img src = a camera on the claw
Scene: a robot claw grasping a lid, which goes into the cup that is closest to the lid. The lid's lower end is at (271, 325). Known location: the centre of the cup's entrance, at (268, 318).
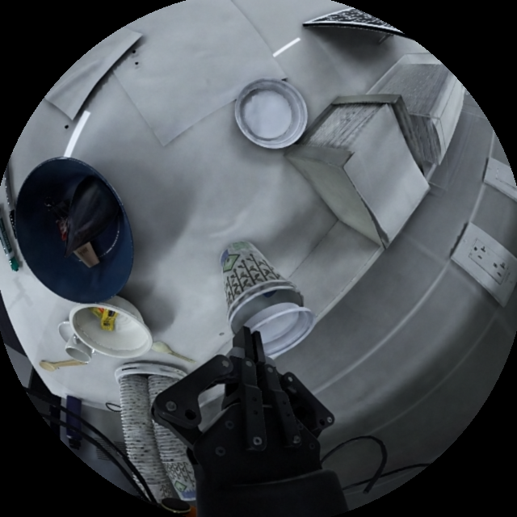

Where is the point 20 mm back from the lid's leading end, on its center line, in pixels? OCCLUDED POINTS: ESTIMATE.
(279, 339)
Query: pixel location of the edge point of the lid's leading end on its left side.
(241, 340)
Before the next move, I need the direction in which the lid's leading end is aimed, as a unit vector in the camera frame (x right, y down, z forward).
[-0.38, -0.56, 0.73]
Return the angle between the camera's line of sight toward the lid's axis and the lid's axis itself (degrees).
63°
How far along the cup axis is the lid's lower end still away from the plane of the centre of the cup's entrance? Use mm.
5.4 mm
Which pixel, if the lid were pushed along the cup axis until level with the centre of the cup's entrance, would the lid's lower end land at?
(269, 321)
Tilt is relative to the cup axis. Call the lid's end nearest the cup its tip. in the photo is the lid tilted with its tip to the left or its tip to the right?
left
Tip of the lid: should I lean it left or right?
Right.
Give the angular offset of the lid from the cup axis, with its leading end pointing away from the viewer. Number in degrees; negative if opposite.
-3
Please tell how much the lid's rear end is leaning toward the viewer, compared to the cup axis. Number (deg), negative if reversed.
-3
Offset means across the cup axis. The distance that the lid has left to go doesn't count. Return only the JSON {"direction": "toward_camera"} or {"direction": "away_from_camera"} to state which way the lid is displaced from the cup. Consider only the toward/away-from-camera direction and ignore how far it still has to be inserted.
{"direction": "away_from_camera"}
